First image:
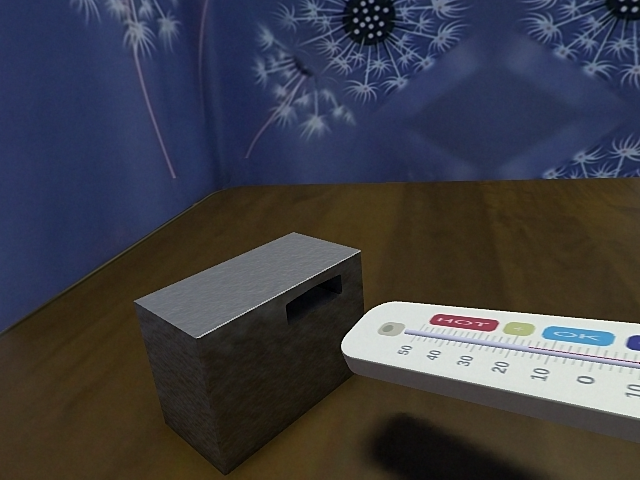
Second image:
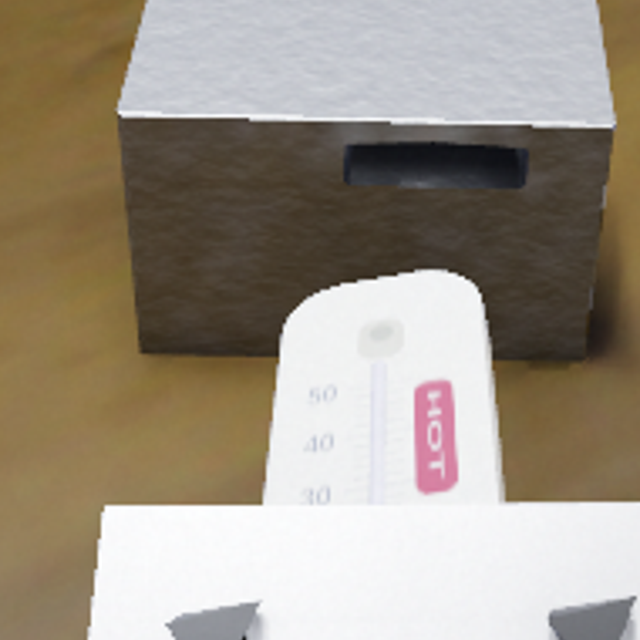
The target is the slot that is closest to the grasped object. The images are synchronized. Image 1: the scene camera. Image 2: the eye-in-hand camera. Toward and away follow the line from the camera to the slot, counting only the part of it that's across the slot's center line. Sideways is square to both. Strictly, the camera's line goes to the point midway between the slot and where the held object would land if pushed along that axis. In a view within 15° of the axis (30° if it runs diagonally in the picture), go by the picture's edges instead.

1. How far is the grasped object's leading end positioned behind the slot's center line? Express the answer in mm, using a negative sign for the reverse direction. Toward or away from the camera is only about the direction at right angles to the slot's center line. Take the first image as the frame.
-4.9
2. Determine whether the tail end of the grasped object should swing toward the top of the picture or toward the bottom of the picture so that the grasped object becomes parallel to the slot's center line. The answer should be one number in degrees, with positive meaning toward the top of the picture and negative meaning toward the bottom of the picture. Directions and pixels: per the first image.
-10
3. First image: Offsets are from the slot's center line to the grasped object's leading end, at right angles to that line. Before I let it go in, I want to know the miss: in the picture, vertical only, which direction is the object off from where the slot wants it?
Down
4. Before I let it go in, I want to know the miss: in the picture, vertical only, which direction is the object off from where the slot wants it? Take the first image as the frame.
Down
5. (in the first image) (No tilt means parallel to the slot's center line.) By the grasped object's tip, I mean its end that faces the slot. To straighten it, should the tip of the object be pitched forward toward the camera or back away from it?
The tip should be pitched forward toward the camera.
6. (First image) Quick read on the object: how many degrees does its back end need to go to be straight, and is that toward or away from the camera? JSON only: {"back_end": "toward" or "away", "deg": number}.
{"back_end": "away", "deg": 7}
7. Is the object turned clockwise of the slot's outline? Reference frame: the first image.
No.
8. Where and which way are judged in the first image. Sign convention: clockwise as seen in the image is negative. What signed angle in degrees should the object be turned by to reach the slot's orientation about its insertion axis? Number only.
-12
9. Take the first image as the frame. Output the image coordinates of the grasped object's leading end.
(358, 333)
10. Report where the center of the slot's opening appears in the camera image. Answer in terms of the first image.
(315, 298)
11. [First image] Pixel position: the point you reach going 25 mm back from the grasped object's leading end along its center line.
(418, 342)
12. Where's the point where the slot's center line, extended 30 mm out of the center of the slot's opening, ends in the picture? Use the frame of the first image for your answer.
(374, 320)
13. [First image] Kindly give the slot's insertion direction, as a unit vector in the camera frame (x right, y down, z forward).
[-0.72, -0.19, 0.66]
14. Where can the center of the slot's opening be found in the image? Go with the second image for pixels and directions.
(435, 165)
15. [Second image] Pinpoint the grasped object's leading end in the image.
(386, 297)
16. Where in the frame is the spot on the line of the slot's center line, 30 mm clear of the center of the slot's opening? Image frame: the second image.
(435, 296)
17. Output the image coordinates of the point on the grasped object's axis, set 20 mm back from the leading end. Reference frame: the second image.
(385, 379)
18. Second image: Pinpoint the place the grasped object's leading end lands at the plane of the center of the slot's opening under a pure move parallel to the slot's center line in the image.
(390, 171)
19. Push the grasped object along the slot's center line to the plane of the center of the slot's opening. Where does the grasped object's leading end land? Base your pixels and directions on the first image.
(302, 309)
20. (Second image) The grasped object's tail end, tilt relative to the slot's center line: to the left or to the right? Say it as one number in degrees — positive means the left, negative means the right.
-1
